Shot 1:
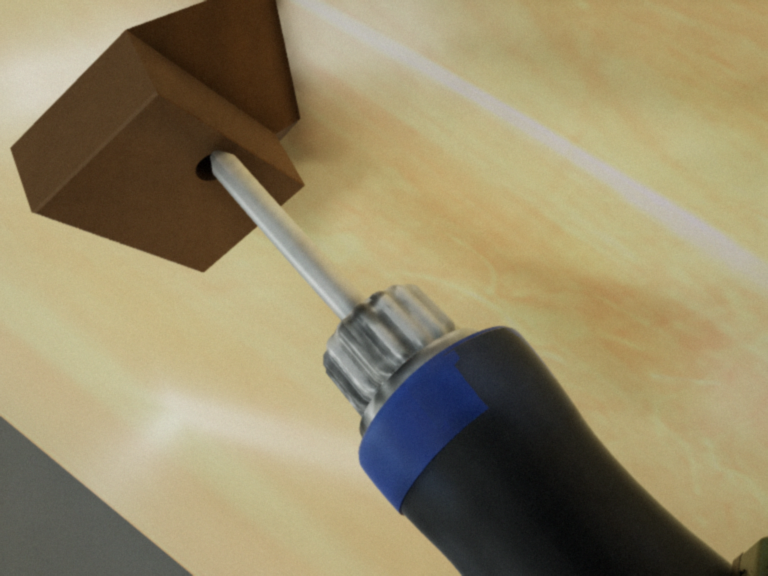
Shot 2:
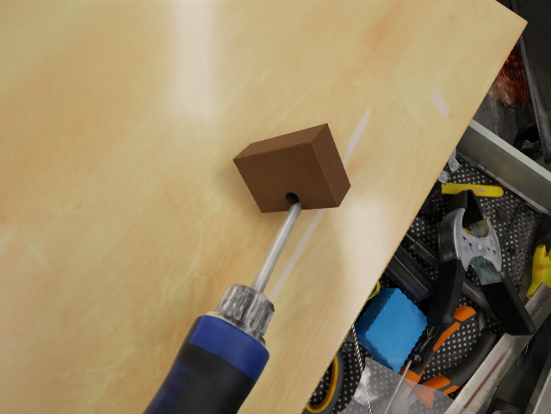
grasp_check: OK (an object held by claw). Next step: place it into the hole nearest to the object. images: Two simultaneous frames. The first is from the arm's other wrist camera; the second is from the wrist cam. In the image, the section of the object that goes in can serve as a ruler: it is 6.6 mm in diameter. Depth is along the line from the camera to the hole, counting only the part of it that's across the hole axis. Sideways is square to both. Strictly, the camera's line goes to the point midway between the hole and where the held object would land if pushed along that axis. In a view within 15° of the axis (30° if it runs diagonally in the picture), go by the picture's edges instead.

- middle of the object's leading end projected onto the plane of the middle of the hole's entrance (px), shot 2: [299, 203]

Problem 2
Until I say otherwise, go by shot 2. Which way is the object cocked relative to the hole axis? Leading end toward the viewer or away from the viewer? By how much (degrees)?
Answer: 7° toward
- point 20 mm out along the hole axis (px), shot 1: [246, 230]

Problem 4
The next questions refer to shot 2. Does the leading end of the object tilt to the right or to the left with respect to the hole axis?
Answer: left

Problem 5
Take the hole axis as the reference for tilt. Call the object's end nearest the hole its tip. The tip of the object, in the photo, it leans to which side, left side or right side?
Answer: left
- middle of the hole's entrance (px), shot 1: [213, 167]
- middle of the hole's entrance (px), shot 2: [292, 198]

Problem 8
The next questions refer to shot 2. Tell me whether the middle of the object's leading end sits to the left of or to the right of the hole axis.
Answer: right

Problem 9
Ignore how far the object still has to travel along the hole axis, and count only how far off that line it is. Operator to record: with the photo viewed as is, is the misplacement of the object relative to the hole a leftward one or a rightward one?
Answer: Rightward
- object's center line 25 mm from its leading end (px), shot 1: [274, 224]
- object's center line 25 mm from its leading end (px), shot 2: [280, 239]
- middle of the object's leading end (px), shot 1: [216, 155]
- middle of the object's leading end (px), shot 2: [298, 204]
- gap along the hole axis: 1 mm
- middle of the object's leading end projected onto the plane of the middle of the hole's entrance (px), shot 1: [214, 152]
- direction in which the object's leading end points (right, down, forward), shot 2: [0.42, -0.72, 0.55]
